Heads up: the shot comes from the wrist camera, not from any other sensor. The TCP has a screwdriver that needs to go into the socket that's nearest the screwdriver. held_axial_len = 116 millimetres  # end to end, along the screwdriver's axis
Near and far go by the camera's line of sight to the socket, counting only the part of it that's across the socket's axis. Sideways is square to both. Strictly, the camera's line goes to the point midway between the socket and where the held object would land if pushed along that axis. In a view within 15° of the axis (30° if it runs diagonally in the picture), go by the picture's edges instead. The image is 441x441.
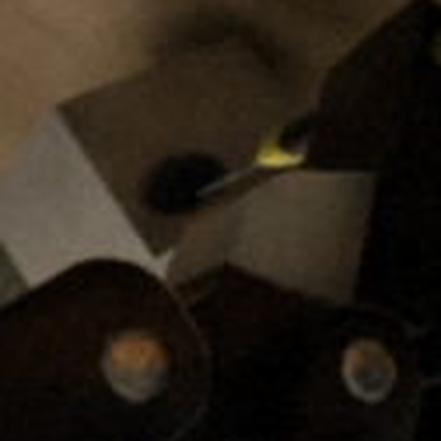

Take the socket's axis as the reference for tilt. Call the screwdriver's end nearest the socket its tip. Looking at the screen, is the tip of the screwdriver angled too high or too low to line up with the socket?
Too high
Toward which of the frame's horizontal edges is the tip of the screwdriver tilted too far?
Toward the top edge
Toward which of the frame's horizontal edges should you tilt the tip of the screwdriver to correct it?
Toward the bottom edge
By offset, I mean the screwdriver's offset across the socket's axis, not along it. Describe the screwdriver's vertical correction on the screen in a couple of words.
Move it up
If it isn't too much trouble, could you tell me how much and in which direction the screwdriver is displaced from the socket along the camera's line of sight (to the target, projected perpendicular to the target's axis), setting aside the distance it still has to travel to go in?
5.7 mm toward the camera
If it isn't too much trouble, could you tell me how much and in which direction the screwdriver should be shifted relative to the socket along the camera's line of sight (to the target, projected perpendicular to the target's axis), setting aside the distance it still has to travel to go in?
5.7 mm away from the camera
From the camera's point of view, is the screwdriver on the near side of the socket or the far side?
The near side.
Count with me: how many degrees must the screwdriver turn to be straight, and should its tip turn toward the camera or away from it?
10.3 degrees, toward the camera.
